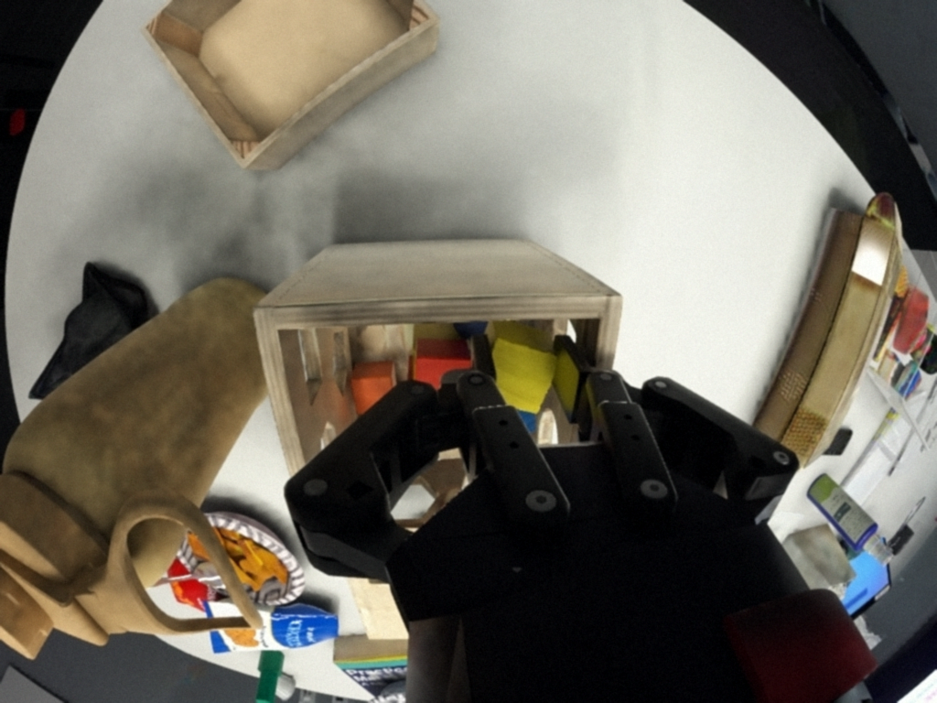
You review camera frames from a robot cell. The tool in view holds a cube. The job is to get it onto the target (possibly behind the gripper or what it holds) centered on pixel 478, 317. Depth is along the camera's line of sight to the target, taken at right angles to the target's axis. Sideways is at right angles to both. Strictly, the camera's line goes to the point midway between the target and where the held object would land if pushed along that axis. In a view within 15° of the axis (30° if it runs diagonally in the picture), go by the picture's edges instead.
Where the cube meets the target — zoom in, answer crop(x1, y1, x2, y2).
crop(400, 240, 580, 420)
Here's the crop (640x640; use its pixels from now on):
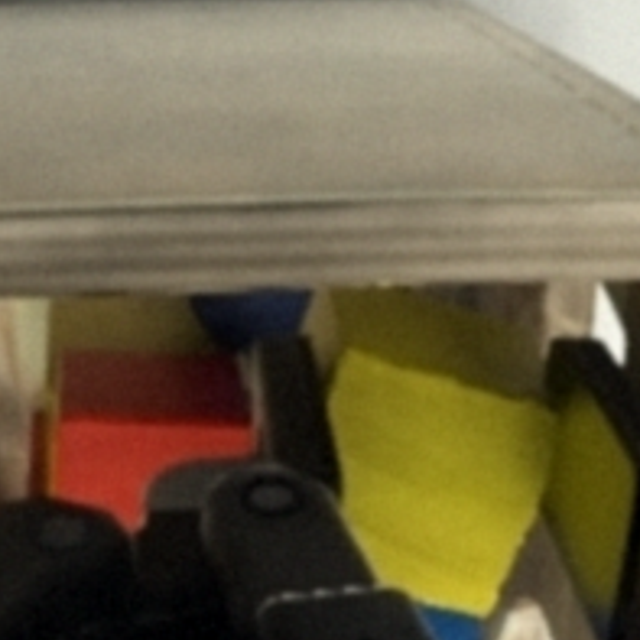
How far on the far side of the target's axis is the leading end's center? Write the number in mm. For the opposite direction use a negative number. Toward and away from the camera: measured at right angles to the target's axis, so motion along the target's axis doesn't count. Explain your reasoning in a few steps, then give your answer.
Leading end at [390, 393], target at [277, 276]
Gap along the axis ≈ 38.2 mm
Pushed straight on, it lands at [341, 297]
Its miss has a component of 45.9 px away from the camera
Scale that way ≈ 5.91 px/mm
Offset = 45.9 / 5.91 = 7.8 mm
Answer: 7.8
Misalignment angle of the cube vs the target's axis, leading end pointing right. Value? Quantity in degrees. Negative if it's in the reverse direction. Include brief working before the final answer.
Leading end at [390, 393]
20 mm back along its center line: [412, 462]
If it were straight, that would be at [423, 459]
The difference has a component of 11.8 px left
At about 8.17 px/mm, that's 11.8 / 8.17 = 1.4 mm
Its rear end leans asin(1.4 / 20) = 4° that way, so its leading end points right
Answer: 4
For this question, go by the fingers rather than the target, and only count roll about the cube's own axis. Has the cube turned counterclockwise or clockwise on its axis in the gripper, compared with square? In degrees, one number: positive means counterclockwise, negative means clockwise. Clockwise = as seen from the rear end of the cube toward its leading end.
-17
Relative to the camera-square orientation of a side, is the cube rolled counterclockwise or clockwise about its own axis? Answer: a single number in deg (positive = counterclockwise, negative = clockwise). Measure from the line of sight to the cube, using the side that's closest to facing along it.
-36
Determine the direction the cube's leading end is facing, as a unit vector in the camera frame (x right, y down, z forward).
[-0.04, -0.42, 0.91]
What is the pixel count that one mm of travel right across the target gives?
6.4
